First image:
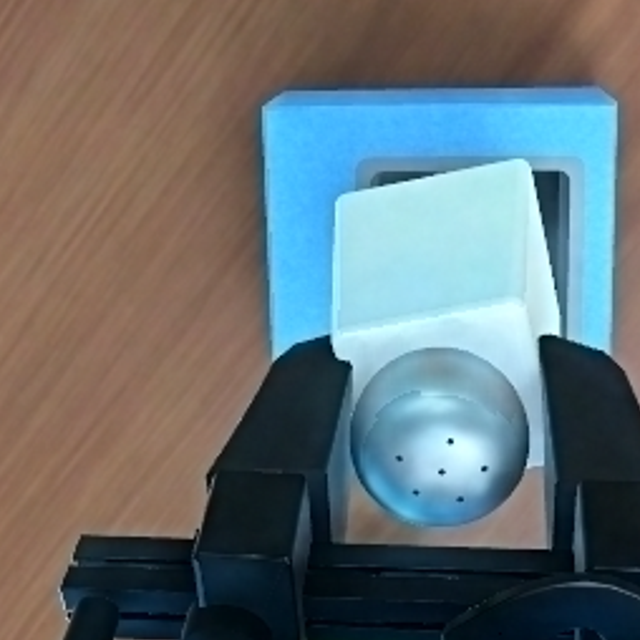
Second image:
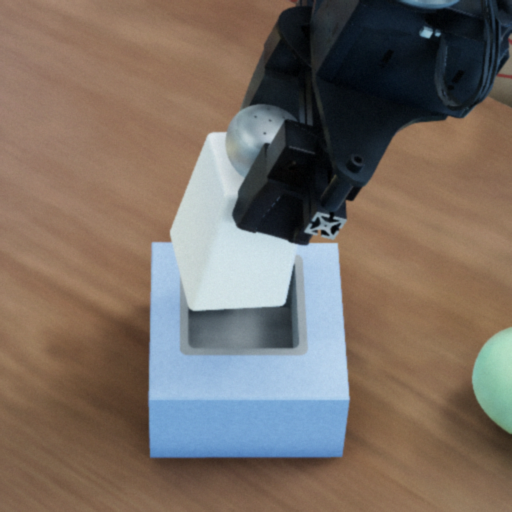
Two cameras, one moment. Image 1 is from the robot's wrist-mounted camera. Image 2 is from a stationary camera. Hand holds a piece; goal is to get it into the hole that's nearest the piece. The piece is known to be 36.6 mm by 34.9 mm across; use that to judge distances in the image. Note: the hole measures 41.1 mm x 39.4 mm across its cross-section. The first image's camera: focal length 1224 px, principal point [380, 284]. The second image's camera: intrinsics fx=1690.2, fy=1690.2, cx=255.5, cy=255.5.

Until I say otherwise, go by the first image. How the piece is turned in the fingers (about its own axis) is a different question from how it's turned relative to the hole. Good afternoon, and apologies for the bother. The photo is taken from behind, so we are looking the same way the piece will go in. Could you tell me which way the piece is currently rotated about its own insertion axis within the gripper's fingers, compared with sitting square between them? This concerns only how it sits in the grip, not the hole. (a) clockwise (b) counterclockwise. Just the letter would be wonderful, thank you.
b
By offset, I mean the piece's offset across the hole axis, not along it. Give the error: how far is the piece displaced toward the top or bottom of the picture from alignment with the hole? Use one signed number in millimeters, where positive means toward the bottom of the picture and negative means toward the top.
-6 mm
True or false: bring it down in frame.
True
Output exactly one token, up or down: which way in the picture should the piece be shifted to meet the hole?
down
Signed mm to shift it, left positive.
-4 mm
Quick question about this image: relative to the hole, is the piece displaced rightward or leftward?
It's displaced leftward.
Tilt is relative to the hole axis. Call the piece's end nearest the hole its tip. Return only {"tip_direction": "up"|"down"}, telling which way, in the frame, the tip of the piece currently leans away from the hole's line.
{"tip_direction": "up"}
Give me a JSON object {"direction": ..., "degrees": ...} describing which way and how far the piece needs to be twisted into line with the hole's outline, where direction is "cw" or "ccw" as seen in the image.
{"direction": "cw", "degrees": 12}
